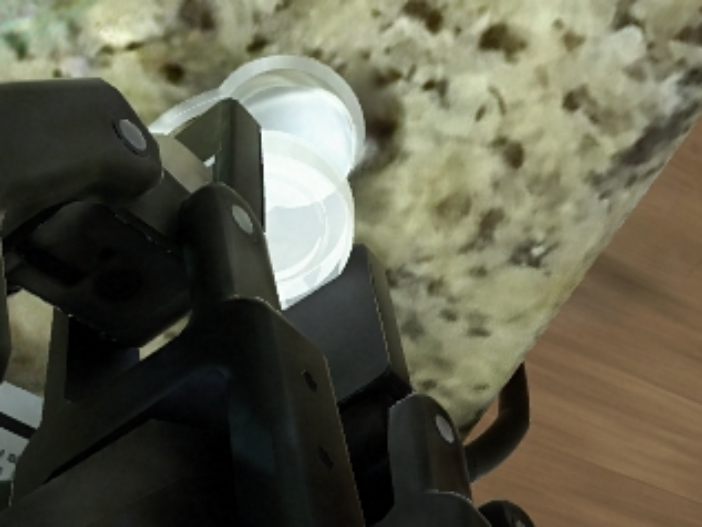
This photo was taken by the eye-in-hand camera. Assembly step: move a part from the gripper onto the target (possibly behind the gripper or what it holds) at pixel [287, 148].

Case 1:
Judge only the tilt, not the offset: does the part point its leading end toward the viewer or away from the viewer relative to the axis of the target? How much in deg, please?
toward, 2°

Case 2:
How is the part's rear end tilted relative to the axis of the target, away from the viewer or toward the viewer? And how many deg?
away, 2°

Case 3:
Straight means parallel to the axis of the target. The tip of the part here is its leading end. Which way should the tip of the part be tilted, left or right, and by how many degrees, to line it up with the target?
Left, 4 degrees

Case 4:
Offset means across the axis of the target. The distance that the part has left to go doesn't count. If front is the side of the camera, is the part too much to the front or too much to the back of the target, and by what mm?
Too much to the back, 1 mm.

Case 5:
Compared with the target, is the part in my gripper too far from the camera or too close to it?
It's too far from the camera.
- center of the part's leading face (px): (261, 212)
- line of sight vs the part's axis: 31°
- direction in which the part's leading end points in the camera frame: [0.02, -0.51, 0.86]
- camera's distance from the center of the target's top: 18.6 cm
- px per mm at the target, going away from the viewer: 4.7
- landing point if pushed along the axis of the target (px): (256, 157)
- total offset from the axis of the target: 6 mm
